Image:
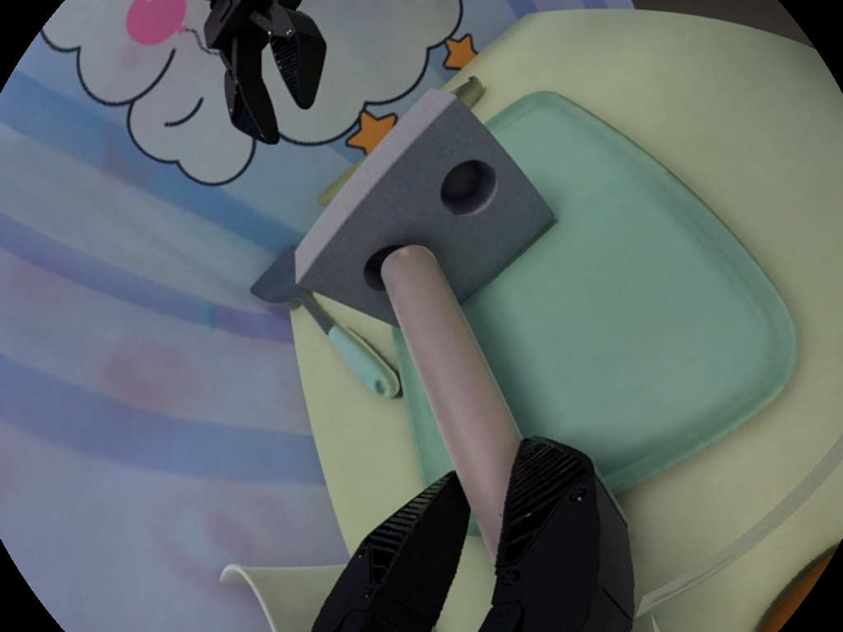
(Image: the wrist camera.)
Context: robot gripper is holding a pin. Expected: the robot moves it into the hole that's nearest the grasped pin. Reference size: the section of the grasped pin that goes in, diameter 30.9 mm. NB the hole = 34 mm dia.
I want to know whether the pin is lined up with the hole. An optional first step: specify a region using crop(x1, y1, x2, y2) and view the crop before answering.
crop(290, 160, 620, 490)
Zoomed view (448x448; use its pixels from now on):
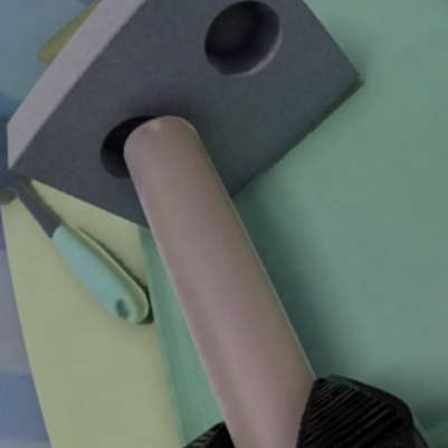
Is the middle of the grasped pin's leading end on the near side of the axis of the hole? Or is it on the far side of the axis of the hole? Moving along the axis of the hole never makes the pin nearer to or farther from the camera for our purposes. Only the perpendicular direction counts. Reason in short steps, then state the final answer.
Leading end at (158, 141), hole at (140, 150)
Gap along the axis ≈ 4.0 mm
Pushed straight in, it lands at (156, 135)
Its miss has a component of 6.8 px to the near side
Scale that way ≈ 1.88 px/mm
Offset = 6.8 / 1.88 = 3.6 mm
So: near side
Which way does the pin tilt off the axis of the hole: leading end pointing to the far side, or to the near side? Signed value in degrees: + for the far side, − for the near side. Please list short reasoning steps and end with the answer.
If it were straight, the pin would be seen about 39° from end-on
It's seen about 51° from end-on
Its tail end leans 51 - 39 = 12° to the far side, so its leading end points to the near side
So: -12
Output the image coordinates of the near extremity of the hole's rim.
(125, 120)
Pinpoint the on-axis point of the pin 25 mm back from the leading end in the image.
(179, 189)
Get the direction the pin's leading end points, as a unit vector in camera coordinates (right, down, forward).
[-0.33, -0.80, 0.50]
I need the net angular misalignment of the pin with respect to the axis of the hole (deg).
12°
